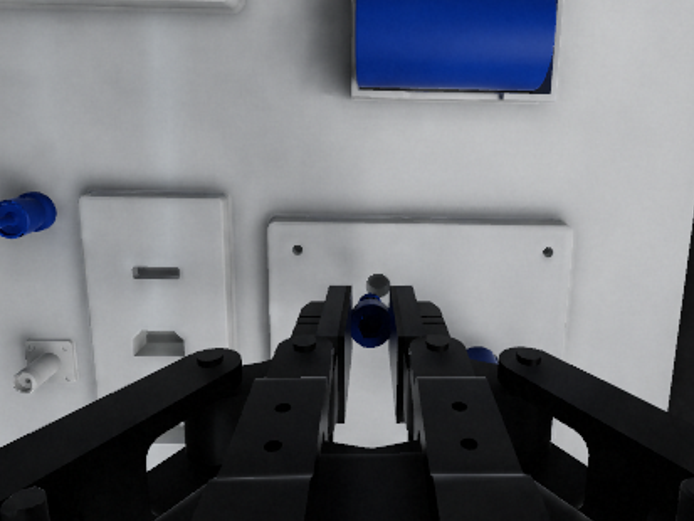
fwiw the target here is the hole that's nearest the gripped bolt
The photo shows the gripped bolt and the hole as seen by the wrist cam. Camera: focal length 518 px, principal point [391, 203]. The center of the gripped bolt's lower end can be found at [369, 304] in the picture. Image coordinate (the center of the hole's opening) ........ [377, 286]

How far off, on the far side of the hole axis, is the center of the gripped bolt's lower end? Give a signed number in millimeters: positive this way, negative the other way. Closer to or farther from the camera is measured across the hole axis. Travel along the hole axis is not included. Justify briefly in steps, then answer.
Leading end at [369, 304], hole at [377, 286]
Gap along the axis ≈ 13.5 mm
Pushed straight in, it lands at [370, 290]
Its miss has a component of 4.8 px further from the camera
Scale that way ≈ 2.61 px/mm
Offset = 4.8 / 2.61 = 1.8 mm
=> 1.8

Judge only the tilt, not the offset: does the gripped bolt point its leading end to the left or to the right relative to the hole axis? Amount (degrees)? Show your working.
Leading end at [369, 304]
20 mm back along its center line: [370, 319]
If it were straight, that would be at [368, 330]
The difference has a component of 1.6 px to the right
At about 3.33 px/mm, that's 1.6 / 3.33 = 0.5 mm
Its rear end leans asin(0.5 / 20) = 1° that way, so its leading end points to the left
=> left, 1°

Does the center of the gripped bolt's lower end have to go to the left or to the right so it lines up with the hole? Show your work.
Leading end at [369, 304], hole at [377, 286]
Gap along the axis ≈ 13.5 mm
Pushed straight in, it lands at [370, 290]
Its miss has a component of 7.6 px to the left
Scale that way ≈ 2.75 px/mm
Offset = 7.6 / 2.75 = 2.8 mm
=> right

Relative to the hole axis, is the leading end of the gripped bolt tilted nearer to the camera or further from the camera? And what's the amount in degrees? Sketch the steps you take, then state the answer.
Leading end at [369, 304]
20 mm back along its center line: [370, 319]
If it were straight, that would be at [368, 330]
The difference has a component of 10.6 px nearer to the camera
At about 3.12 px/mm, that's 10.6 / 3.12 = 3.4 mm
Its rear end leans asin(3.4 / 20) = 10° that way, so its leading end points further from the camera
=> further, 10°
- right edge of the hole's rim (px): [390, 286]
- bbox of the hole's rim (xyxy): [365, 274, 390, 297]
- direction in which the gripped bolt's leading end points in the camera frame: [-0.05, -0.02, 1.00]
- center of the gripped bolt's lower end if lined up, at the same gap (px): [378, 299]
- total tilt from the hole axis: 10°
